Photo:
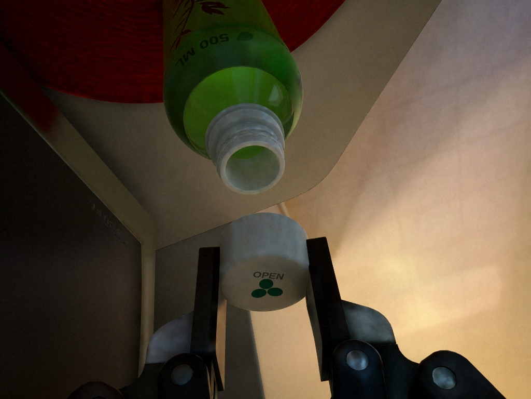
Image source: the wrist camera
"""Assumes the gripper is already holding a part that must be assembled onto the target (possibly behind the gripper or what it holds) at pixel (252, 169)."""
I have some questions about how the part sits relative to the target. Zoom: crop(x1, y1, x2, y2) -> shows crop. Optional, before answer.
crop(130, 100, 370, 340)
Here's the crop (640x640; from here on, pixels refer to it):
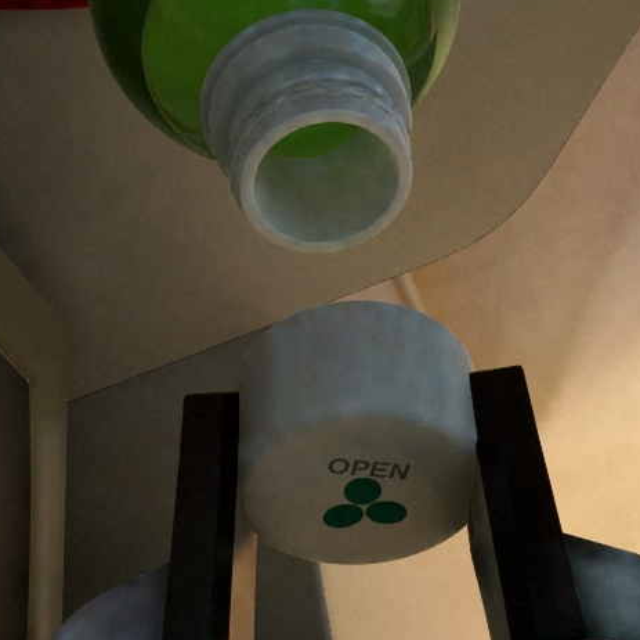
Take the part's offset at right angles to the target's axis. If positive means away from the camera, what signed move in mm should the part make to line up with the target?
-7.4 mm
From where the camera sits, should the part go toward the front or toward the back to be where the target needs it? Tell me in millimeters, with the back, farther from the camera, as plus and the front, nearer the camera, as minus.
-7.4 mm
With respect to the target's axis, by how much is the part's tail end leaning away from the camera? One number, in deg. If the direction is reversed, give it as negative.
+1
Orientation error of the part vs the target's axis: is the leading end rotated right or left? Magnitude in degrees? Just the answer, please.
7 deg right
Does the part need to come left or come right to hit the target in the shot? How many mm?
Right, 2.6 mm
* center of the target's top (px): (326, 185)
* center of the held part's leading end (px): (354, 382)
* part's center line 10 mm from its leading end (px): (358, 445)
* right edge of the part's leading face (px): (473, 363)
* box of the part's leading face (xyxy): [233, 294, 473, 458]
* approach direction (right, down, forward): [-0.17, -0.63, 0.75]
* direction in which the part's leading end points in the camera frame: [-0.06, -0.67, 0.74]
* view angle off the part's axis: 48 deg
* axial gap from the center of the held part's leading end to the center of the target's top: 31.2 mm
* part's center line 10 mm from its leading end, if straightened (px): (368, 442)
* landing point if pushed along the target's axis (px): (318, 229)
